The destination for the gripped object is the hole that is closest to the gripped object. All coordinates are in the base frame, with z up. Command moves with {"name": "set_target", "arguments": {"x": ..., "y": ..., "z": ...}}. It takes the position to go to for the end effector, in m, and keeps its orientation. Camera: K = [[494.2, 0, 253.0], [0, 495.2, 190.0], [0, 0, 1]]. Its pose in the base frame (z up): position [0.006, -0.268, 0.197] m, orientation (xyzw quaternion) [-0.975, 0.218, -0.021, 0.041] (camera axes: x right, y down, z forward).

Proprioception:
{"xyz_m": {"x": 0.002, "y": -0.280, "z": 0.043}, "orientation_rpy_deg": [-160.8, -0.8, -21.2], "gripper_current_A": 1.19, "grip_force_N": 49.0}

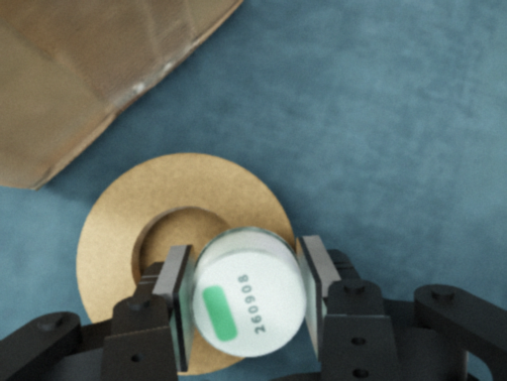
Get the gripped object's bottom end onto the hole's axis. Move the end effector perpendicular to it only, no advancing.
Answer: {"name": "set_target", "arguments": {"x": -0.014, "y": -0.267, "z": 0.043}}
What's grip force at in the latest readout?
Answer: 49.0 N
